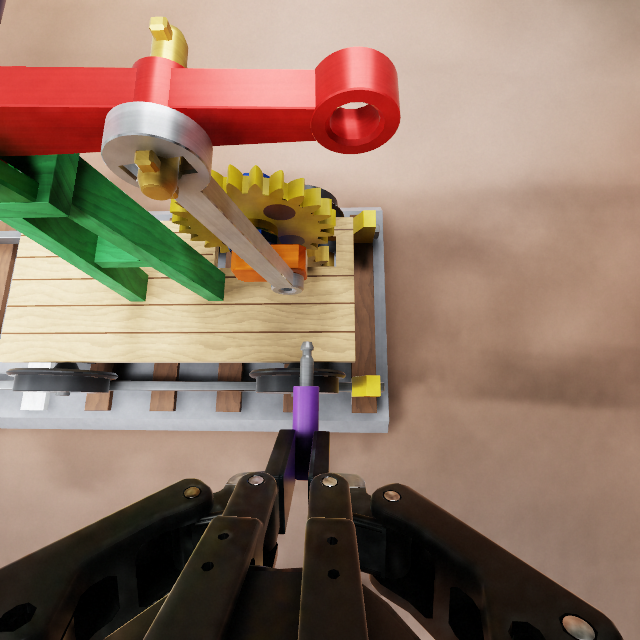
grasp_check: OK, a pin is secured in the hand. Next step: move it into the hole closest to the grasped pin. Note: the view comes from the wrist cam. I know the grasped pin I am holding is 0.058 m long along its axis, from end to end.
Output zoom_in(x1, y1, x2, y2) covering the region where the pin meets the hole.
zoom_in(220, 240, 390, 410)
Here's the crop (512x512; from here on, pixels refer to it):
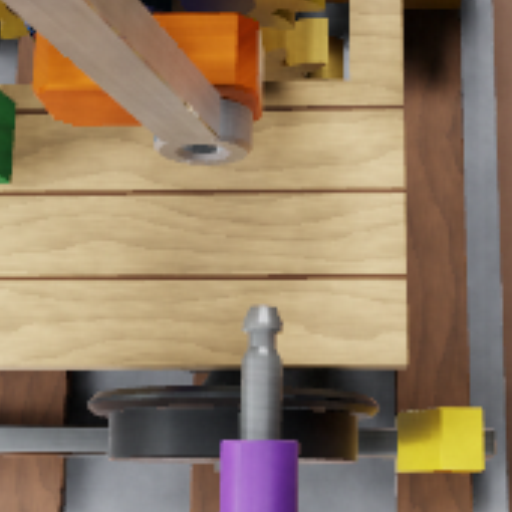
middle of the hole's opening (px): [202, 152]
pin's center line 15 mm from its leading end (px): [261, 408]
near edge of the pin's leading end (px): [263, 304]
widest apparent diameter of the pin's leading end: 35 px
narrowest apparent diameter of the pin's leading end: 4 px
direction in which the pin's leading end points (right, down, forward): [0.01, -0.98, 0.19]
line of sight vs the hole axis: 74°
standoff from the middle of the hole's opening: 23.3 mm
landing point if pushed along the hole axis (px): [264, 157]
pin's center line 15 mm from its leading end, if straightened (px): [261, 408]

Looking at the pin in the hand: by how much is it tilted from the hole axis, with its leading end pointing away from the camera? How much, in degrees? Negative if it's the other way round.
-1
